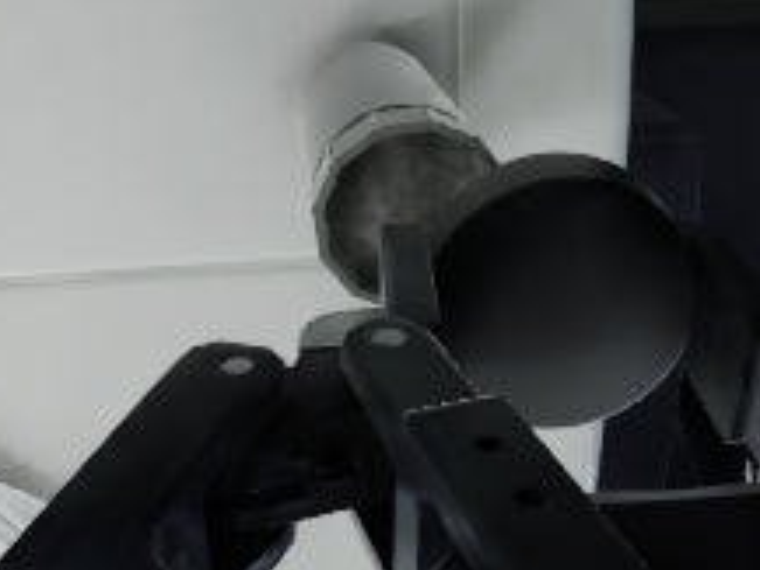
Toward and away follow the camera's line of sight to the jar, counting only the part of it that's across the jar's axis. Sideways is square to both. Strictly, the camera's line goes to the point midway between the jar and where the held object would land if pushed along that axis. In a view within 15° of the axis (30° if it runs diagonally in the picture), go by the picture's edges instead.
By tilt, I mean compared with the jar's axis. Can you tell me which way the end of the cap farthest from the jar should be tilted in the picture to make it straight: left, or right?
Right
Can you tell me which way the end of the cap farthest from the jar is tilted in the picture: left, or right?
Left
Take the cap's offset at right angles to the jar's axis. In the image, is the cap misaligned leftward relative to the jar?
No
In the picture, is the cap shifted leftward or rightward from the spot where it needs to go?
It's shifted rightward.
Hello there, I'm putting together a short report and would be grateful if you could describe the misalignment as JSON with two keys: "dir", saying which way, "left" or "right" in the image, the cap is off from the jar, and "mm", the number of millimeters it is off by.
{"dir": "right", "mm": 15.9}
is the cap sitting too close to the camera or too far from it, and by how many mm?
too far from the camera, 9.9 mm
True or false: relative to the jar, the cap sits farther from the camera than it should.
True
